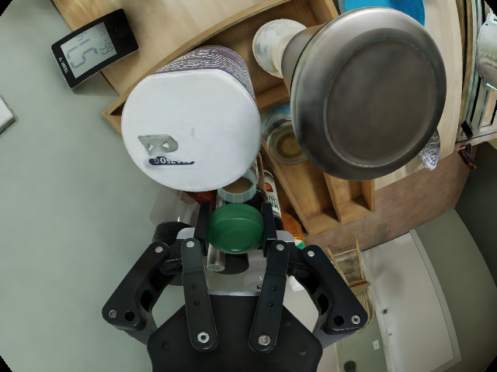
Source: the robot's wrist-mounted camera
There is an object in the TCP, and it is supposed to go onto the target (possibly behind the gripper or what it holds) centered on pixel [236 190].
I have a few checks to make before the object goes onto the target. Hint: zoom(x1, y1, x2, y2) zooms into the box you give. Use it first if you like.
zoom(180, 160, 290, 270)
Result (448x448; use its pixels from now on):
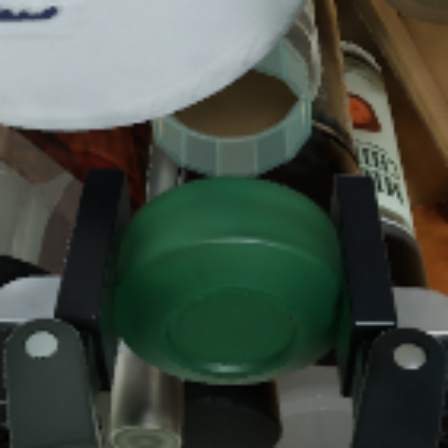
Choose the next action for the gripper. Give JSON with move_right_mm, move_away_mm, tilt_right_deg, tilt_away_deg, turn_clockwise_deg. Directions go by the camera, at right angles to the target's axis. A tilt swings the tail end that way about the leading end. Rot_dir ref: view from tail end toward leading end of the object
{"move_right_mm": 0.6, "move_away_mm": 0.2, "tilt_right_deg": 0, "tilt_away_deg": 5, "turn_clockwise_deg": 0}
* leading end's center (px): (230, 255)
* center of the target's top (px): (231, 124)
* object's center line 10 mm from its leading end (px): (230, 297)
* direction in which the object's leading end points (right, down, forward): [-0.05, -0.61, 0.79]
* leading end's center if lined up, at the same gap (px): (233, 256)
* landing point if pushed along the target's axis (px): (228, 123)
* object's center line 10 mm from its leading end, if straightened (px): (230, 300)
